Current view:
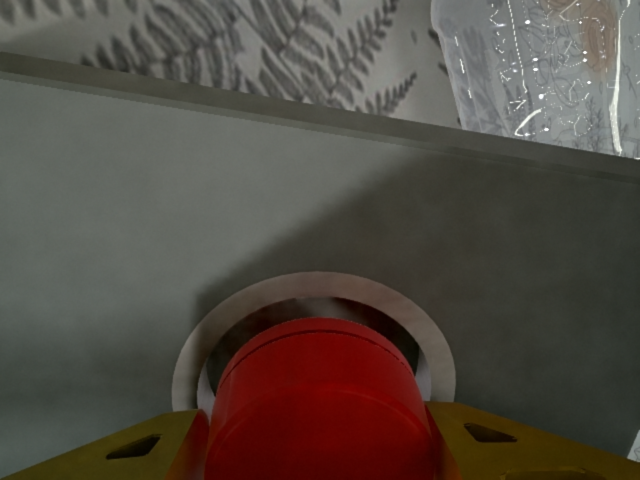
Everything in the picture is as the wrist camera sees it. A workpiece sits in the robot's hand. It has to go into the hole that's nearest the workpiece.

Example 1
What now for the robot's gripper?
It's lined up and straight, so slide it straight in.
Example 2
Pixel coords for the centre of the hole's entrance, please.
[316, 401]
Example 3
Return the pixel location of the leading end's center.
[317, 405]
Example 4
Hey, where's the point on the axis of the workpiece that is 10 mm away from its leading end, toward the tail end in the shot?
[320, 451]
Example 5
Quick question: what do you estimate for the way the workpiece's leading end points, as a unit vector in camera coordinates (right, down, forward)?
[-0.04, -0.36, 0.93]
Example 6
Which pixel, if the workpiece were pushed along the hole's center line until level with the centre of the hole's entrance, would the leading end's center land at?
[317, 400]
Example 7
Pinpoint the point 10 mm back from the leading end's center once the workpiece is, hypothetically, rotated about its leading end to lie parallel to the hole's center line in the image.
[320, 451]
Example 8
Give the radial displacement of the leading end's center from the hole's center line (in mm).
0.2 mm
